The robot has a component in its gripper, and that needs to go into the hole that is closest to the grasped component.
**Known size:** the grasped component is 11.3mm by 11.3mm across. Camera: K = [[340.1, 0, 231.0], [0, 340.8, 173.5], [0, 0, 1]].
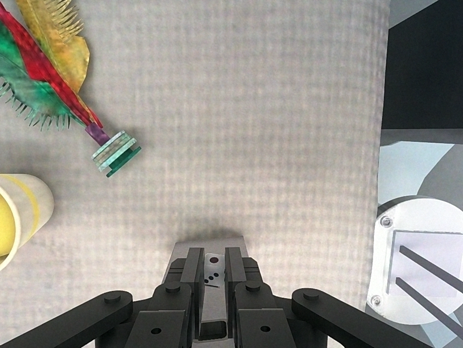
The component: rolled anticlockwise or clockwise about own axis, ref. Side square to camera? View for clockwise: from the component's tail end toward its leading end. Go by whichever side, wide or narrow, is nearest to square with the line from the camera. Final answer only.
clockwise

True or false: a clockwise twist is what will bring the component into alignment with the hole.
False

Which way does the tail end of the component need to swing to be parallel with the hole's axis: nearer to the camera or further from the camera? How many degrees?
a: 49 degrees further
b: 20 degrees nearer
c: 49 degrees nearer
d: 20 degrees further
d

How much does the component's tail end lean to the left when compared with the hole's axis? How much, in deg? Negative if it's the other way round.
-4

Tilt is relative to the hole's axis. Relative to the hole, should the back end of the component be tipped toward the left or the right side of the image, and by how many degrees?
Toward the left side, 4 degrees

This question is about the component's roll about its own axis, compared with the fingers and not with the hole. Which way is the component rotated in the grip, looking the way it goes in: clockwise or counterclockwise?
clockwise
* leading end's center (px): (214, 278)
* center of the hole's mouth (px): (211, 330)
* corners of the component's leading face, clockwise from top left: (206, 269), (227, 272), (222, 289), (199, 285)
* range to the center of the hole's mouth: 18.0 cm
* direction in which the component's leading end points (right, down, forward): [-0.02, 0.89, 0.45]
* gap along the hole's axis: 26 mm
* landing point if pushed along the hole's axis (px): (219, 329)
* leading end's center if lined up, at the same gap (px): (206, 279)
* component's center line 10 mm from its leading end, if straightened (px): (212, 258)
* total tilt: 20 degrees
